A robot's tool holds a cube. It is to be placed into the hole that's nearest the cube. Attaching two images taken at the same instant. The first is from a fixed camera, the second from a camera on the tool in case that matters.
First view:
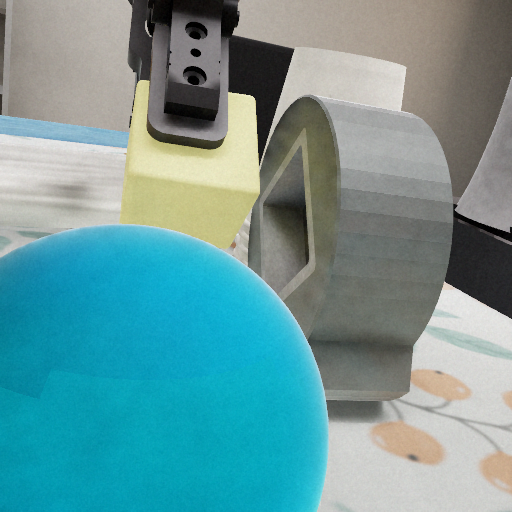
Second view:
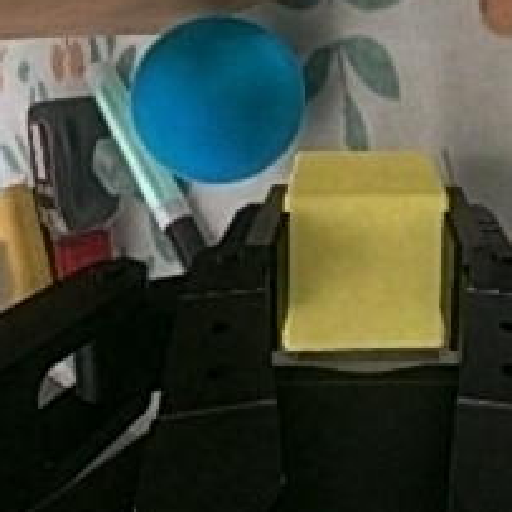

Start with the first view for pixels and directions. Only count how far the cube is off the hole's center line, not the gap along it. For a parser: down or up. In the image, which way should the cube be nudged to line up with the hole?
down
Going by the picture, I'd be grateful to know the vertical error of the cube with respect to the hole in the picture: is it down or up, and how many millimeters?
Up, 14.9 mm
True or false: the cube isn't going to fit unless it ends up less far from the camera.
True
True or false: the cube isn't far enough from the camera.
False
